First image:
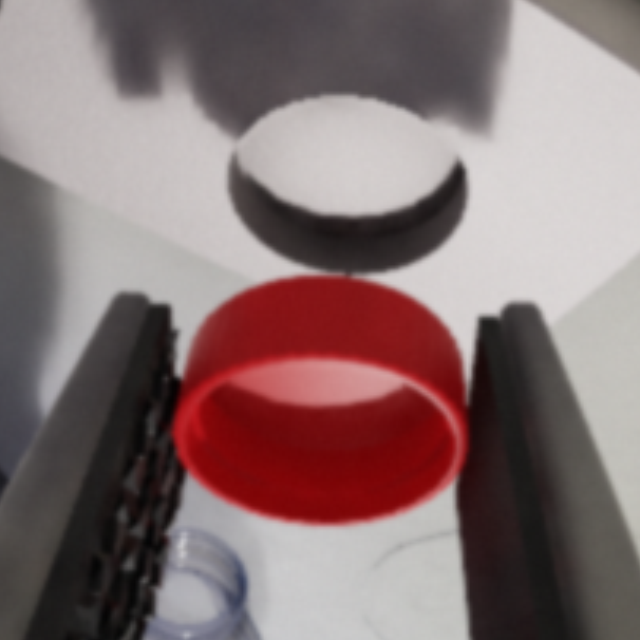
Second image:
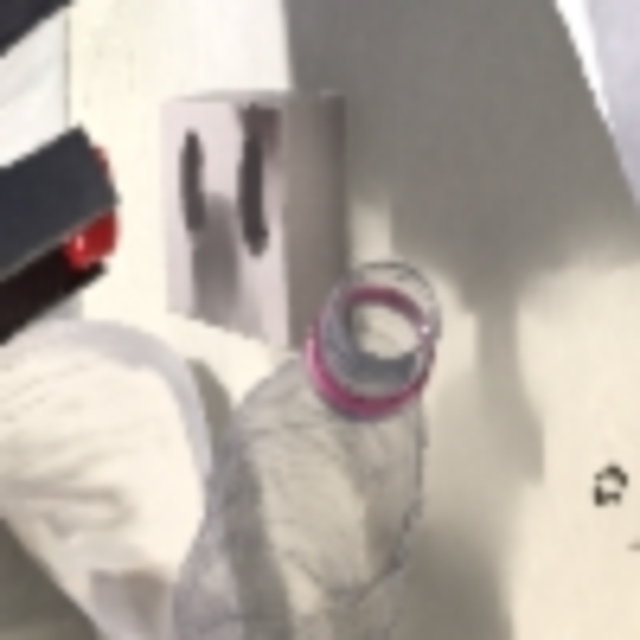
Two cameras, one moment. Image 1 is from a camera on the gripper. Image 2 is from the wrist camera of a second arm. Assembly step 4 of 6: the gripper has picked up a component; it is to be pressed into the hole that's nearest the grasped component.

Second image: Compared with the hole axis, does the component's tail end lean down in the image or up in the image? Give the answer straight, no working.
Down
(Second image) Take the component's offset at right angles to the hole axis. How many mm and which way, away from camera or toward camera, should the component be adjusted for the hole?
1.0 mm toward the camera.
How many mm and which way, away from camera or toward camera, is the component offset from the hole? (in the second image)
1.0 mm away from the camera.
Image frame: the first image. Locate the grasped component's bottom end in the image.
(325, 368)
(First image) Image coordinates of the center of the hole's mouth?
(346, 192)
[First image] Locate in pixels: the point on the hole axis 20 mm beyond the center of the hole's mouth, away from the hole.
(331, 312)
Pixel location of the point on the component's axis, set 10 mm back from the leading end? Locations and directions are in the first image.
(320, 440)
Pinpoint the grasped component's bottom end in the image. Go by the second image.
(106, 198)
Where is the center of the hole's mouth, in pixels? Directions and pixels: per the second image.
(193, 187)
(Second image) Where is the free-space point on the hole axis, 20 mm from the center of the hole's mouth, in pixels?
(128, 201)
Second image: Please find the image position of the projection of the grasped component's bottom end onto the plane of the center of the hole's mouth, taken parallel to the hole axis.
(192, 181)
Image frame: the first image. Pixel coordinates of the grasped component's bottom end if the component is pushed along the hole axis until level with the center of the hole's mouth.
(346, 204)
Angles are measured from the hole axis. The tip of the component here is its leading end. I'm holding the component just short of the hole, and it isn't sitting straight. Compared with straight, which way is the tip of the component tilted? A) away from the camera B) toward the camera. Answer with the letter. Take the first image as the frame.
A
